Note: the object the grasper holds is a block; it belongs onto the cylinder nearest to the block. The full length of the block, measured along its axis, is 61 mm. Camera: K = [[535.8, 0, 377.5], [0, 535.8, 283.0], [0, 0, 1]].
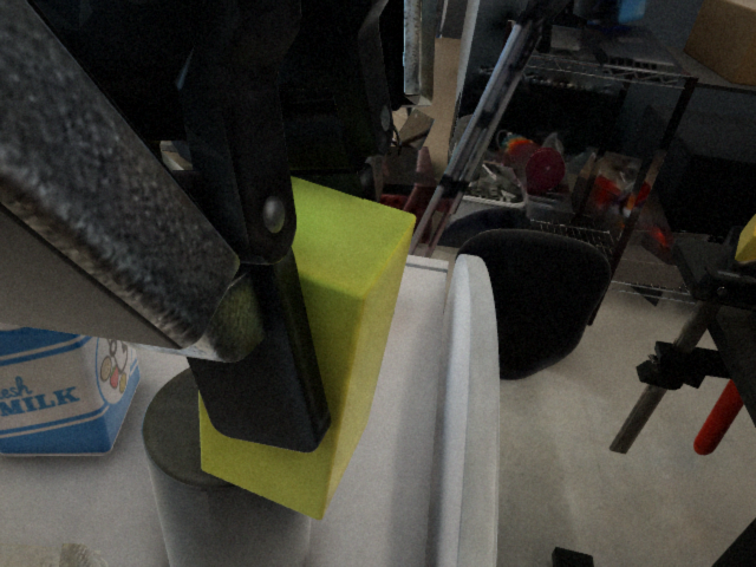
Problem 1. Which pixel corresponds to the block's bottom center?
(290, 445)

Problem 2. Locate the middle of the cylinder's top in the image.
(230, 413)

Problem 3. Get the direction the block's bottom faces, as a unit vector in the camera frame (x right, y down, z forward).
[-0.17, 0.80, 0.58]

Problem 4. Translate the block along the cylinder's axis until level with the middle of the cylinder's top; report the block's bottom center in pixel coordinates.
(289, 453)

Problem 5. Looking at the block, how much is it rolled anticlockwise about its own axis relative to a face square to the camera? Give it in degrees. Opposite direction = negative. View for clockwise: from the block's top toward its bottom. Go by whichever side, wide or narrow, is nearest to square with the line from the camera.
-21

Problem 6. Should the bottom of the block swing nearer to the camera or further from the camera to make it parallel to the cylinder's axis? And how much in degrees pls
Nearer, 1°

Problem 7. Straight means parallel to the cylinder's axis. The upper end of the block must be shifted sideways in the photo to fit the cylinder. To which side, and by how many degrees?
Left, 4°

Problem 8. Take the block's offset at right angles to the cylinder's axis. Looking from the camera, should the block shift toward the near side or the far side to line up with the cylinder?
Far side

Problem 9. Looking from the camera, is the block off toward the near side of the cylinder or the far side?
Near side
